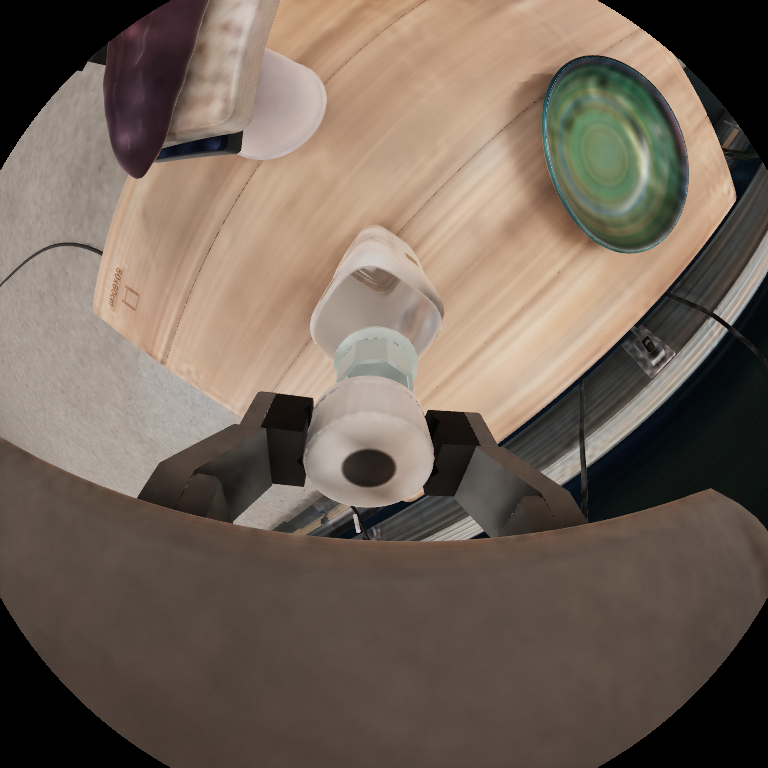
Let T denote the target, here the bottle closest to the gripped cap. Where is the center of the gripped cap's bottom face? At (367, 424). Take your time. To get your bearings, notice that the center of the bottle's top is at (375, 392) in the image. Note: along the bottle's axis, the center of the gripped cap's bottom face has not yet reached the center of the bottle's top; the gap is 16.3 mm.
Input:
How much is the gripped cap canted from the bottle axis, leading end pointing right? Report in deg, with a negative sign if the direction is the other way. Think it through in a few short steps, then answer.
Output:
Leading end at (367, 424)
10 mm back along its center line: (368, 448)
If it were straight, that would be at (367, 451)
The difference has a component of 1.3 px right
At about 3.94 px/mm, that's 1.3 / 3.94 = 0.3 mm
Its tail end leans asin(0.3 / 10) = 2° that way, so its leading end points left
=> -2
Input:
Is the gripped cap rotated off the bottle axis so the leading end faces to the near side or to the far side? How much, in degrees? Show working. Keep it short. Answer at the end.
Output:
If it were straight, the gripped cap would be seen about 43° from end-on
It's seen about 37° from end-on
Its tail end leans 43 - 37 = 6° to the near side, so its leading end points to the far side
=> far side, 6°
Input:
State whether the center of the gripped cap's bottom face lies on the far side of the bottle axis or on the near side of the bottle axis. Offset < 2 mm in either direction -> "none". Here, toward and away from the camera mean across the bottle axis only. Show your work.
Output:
Leading end at (367, 424), bottle at (375, 392)
Gap along the axis ≈ 16.3 mm
Pushed straight on, it lands at (369, 390)
Its miss has a component of 1.6 px to the near side
Scale that way ≈ 2.5 px/mm
Offset = 1.6 / 2.5 = 0.6 mm
=> none
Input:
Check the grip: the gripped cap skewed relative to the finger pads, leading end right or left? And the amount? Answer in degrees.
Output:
0°
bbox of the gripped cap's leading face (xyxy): [311, 374, 423, 465]
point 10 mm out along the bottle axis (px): (375, 412)
